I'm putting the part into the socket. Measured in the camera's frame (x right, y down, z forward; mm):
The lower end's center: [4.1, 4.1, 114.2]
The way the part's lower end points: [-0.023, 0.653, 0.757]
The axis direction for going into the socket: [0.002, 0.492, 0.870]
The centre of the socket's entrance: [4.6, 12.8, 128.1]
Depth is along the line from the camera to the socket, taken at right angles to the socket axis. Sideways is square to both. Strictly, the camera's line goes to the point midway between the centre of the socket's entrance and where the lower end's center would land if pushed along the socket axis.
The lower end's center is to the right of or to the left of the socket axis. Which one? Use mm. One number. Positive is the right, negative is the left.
-0.5
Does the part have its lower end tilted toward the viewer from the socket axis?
Yes
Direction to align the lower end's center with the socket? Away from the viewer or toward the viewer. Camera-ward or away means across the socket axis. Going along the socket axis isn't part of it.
Toward
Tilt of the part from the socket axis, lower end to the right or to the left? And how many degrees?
1° left
